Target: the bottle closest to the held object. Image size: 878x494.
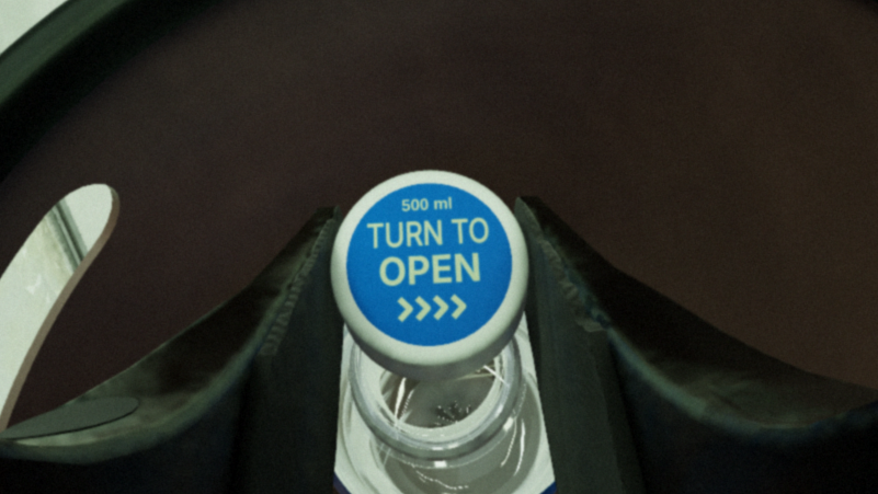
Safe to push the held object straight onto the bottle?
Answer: No. Move the held object 11.4 mm toward the bottom of the picture. Then guide it straight on.
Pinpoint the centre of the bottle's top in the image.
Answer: [430, 356]
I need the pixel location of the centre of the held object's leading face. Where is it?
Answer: [432, 284]
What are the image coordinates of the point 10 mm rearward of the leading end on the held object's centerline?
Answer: [430, 269]
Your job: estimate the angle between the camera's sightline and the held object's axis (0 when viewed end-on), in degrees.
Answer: 13.2
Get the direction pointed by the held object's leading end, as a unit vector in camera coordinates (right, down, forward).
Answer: [0.04, 0.42, 0.91]
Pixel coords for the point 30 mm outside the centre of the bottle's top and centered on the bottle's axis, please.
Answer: [417, 323]
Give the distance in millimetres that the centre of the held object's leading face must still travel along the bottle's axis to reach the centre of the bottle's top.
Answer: Unclear when looking along the axis: probably 0 to 9 mm. A look from the side would settle it.
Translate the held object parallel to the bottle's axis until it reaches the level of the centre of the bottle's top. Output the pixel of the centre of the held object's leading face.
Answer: [432, 286]
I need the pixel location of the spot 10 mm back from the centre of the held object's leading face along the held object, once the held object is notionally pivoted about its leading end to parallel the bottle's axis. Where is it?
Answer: [428, 270]
